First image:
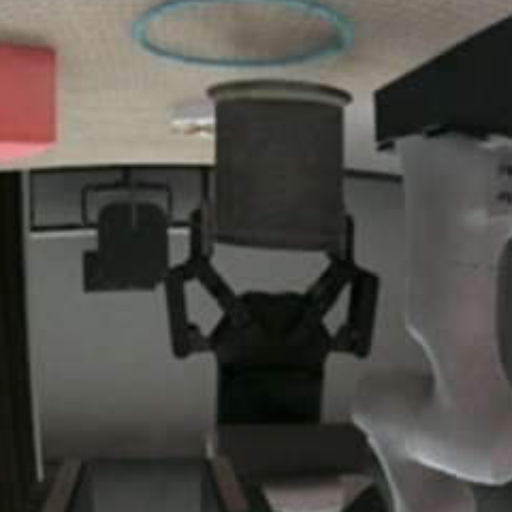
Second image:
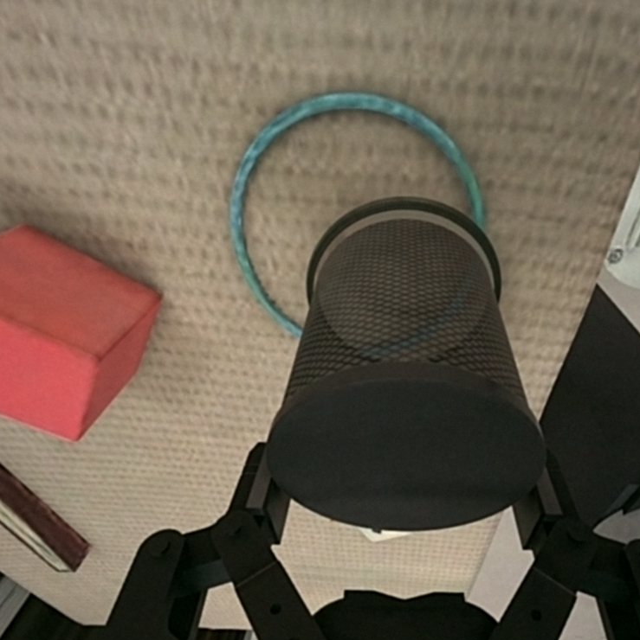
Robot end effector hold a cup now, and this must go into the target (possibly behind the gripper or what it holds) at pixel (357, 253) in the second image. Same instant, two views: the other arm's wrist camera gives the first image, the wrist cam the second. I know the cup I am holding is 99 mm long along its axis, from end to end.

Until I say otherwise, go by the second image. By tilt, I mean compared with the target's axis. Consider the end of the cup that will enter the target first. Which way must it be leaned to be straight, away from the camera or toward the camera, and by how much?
Away from the camera, 7°

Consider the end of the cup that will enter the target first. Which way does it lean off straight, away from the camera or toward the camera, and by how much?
Toward the camera, 7°

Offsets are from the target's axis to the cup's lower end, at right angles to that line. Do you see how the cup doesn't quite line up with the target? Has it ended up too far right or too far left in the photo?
It's ended up too far right.

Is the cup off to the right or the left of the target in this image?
The right

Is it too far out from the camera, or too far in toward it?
Too far out from the camera, 5.1 mm.

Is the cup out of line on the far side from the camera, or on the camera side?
On the far side from the camera, 5.1 mm.
